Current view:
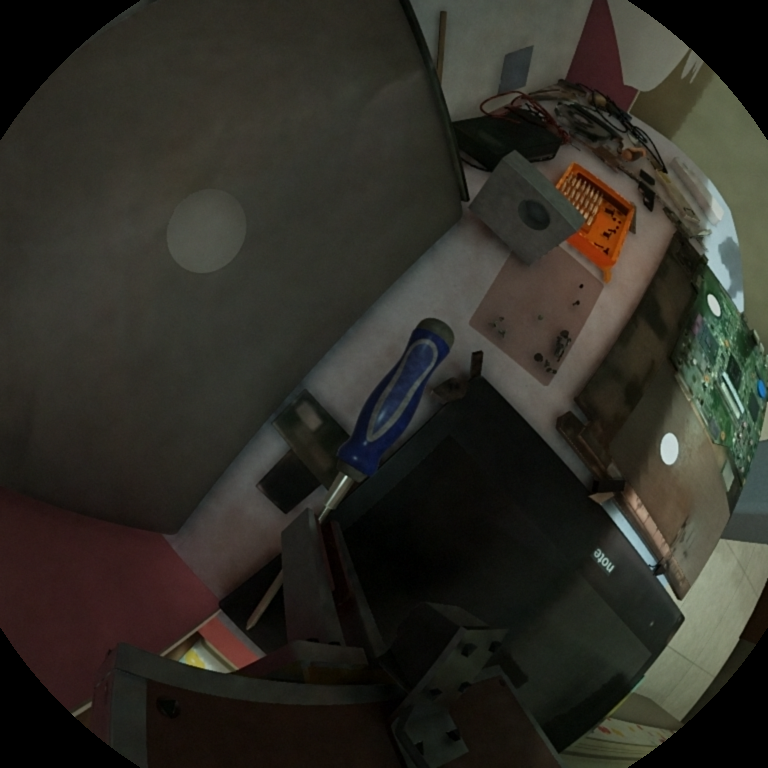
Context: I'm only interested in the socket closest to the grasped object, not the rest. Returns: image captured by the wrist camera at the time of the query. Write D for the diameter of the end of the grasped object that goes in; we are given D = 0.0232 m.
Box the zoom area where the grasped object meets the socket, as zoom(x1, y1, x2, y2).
zoom(220, 110, 620, 510)
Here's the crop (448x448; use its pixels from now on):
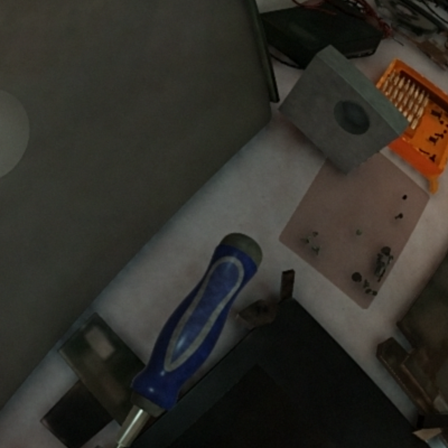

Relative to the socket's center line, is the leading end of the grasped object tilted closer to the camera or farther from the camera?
farther

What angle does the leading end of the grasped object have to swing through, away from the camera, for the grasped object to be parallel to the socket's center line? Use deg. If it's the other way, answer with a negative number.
-7

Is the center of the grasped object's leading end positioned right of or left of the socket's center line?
right

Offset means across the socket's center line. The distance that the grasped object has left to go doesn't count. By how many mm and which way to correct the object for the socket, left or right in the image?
5.6 mm left

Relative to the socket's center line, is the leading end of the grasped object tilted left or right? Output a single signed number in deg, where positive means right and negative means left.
-10

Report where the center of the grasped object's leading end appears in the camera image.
(247, 241)

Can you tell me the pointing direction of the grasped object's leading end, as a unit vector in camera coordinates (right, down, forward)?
[0.52, -0.81, 0.26]

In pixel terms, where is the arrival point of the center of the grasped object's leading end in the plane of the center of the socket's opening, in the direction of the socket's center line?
(357, 123)

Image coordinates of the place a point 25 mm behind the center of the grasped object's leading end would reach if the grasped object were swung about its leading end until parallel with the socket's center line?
(214, 276)
